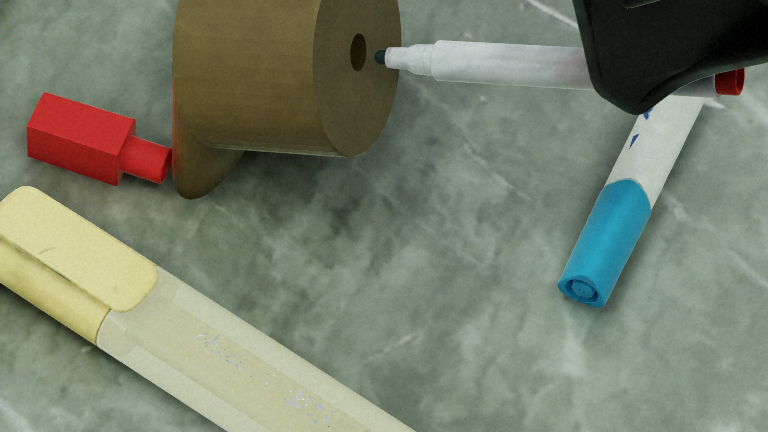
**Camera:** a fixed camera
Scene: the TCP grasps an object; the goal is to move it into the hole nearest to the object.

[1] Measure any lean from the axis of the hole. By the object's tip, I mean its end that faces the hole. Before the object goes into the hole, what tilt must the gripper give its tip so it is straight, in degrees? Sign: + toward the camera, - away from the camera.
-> -1.6°

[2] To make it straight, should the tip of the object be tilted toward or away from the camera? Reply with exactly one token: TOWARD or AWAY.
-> AWAY

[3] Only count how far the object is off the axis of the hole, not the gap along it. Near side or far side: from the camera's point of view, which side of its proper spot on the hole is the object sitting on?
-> Near side

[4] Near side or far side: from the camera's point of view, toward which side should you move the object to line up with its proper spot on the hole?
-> Far side

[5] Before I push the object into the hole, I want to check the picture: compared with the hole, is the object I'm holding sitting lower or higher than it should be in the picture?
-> lower

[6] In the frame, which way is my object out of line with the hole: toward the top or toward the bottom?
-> bottom

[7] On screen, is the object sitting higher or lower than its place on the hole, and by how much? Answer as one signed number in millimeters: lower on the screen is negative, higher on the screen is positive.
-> -1 mm
